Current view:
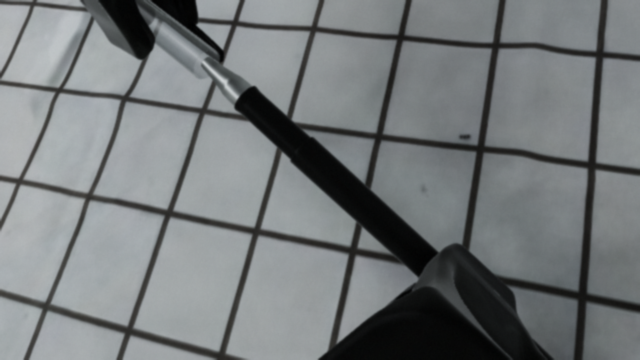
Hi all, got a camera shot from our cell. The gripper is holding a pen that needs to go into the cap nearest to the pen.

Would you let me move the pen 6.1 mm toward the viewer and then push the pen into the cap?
Not yet. That move goes the wrong way. Swing the pen's rear end 4° toward the top of the picture and 18° toward the viewer, pivoting on its leading end. Shift the pen 6.1 mm away from the viewer. Then push it straight in.
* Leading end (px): (204, 61)
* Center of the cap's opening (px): (206, 64)
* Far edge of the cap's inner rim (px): (214, 70)
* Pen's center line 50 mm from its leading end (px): (337, 181)
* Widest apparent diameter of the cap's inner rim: 31 px
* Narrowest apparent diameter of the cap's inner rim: 21 px
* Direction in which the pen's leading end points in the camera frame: [-0.74, -0.67, 0.06]
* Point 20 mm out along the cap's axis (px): (252, 100)
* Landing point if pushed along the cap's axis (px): (195, 54)
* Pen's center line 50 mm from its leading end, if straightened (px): (336, 163)
